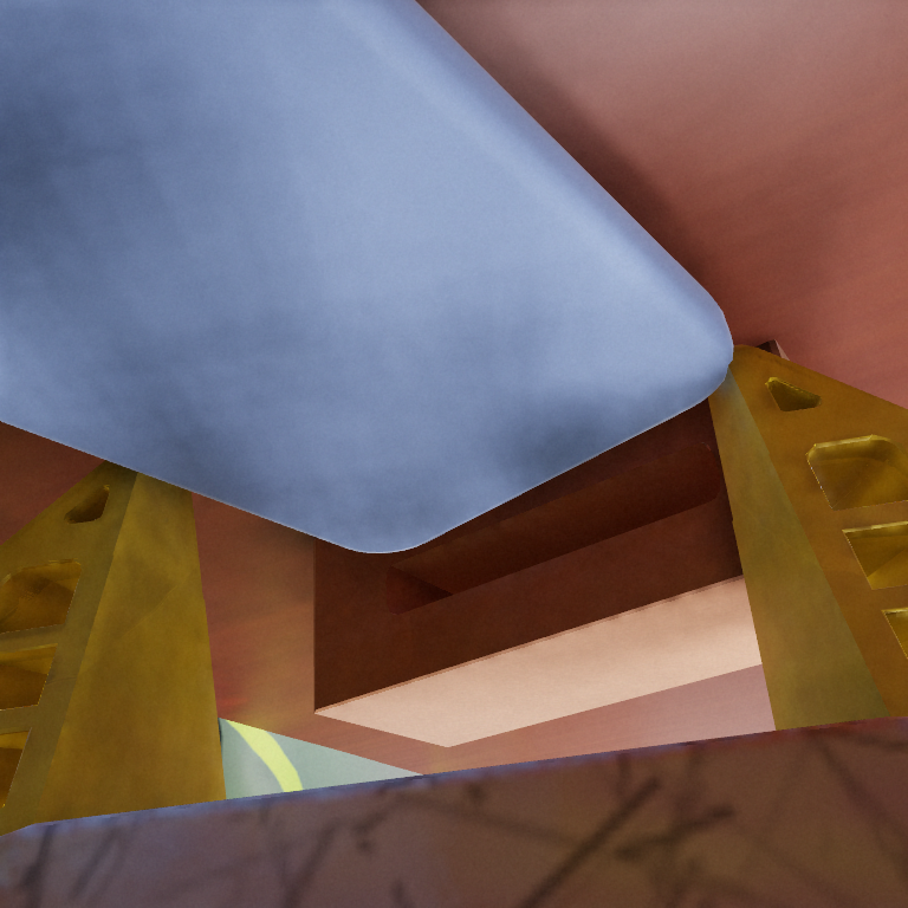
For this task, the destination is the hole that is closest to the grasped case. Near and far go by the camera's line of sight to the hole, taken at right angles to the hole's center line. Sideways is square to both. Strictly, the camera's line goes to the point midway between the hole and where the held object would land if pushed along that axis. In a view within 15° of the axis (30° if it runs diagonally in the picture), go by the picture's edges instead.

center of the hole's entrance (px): (535, 536)
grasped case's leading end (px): (545, 458)
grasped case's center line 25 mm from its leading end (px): (443, 399)
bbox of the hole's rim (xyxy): [385, 438, 724, 618]
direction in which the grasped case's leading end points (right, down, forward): [0.65, 0.34, 0.68]
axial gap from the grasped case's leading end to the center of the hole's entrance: 0.028 m
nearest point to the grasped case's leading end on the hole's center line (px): (450, 484)
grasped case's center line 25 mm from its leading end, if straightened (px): (455, 391)
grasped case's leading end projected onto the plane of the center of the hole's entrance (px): (624, 516)
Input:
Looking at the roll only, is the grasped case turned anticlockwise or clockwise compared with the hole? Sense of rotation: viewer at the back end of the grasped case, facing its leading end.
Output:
anticlockwise
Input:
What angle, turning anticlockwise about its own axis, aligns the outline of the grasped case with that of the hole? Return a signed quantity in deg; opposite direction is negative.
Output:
-2
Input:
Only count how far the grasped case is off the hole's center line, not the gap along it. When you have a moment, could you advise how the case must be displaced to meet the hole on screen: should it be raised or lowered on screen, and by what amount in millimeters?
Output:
Lowered, 12 mm
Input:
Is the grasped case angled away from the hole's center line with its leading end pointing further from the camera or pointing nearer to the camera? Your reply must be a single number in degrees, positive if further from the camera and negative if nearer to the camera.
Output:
-3
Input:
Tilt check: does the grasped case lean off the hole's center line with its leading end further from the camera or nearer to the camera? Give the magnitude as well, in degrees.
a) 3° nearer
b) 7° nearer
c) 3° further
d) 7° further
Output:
a
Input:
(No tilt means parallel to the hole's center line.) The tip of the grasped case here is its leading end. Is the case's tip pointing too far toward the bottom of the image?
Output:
No
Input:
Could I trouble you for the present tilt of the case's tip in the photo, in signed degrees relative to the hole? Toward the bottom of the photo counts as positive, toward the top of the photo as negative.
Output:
-4°
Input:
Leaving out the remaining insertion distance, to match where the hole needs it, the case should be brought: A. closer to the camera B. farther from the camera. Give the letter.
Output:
B
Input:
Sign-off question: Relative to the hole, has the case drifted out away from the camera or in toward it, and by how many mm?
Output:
In toward the camera, 14 mm
